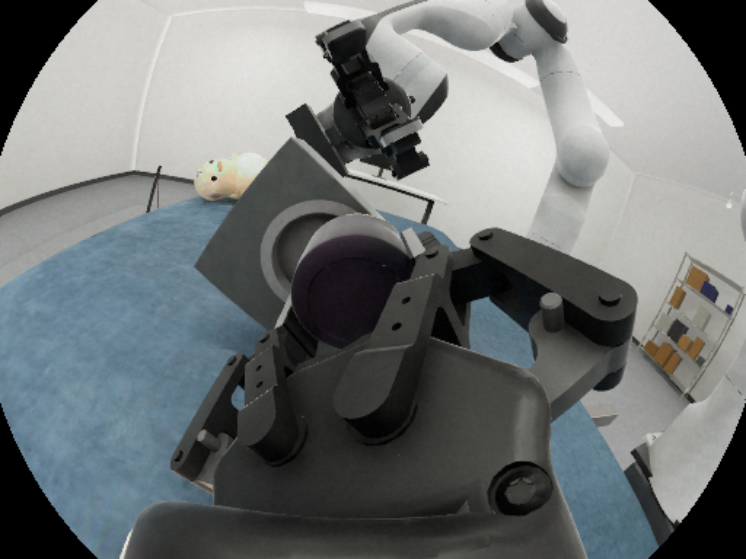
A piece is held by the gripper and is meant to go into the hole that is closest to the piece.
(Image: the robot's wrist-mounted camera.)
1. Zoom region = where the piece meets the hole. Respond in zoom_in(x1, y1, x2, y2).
zoom_in(240, 150, 500, 410)
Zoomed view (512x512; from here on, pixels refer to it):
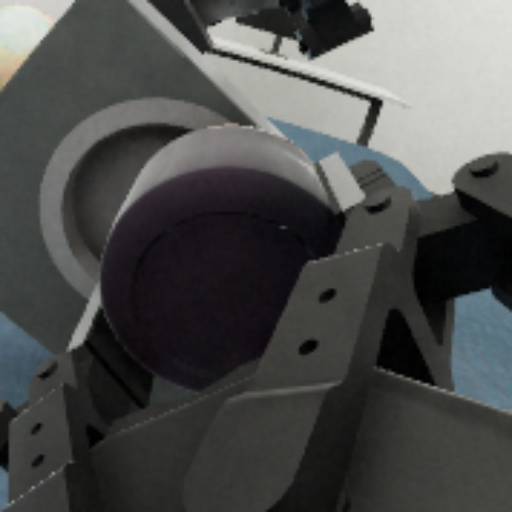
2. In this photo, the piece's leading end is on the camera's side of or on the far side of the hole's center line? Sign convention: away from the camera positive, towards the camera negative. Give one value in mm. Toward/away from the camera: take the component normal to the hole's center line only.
-8
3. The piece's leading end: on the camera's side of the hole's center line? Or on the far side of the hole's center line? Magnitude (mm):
Camera's side, 8 mm
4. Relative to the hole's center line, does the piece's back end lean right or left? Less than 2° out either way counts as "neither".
neither
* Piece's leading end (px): (232, 224)
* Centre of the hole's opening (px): (157, 221)
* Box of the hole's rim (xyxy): [62, 123, 259, 307]
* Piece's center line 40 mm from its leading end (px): (229, 296)
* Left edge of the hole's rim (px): (62, 199)
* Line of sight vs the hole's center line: 23.4°
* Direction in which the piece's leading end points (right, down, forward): [-0.03, -0.43, 0.90]
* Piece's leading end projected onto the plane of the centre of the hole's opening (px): (233, 213)
